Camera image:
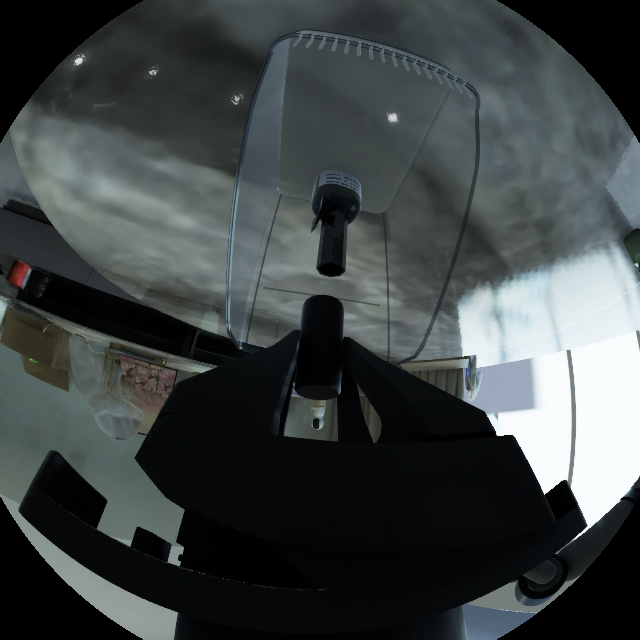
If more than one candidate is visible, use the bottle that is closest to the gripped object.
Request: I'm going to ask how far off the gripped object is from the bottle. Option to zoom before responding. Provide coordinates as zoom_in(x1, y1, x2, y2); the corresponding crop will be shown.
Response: zoom_in(240, 220, 460, 440)
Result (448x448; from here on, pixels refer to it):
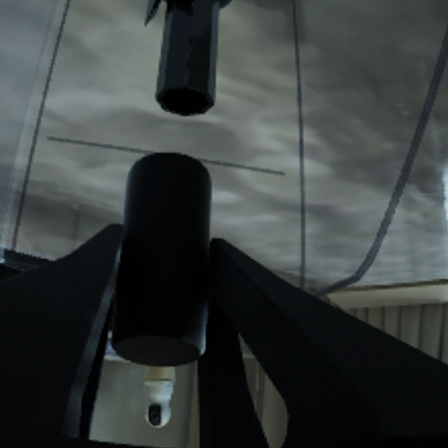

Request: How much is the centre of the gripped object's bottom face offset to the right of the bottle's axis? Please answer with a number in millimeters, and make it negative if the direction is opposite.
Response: -2

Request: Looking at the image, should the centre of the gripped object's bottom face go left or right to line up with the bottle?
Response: Right

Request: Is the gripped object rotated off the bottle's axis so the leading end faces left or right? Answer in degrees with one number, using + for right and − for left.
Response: -1

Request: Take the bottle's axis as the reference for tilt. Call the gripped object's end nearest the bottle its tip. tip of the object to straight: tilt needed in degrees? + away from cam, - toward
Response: -17°

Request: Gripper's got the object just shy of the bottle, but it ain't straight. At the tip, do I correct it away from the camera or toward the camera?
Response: Toward
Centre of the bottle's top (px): (184, 101)
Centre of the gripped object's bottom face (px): (169, 180)
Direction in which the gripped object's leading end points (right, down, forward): [0.06, -0.79, 0.61]
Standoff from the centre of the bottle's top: 25 mm
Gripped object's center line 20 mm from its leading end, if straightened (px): (161, 260)
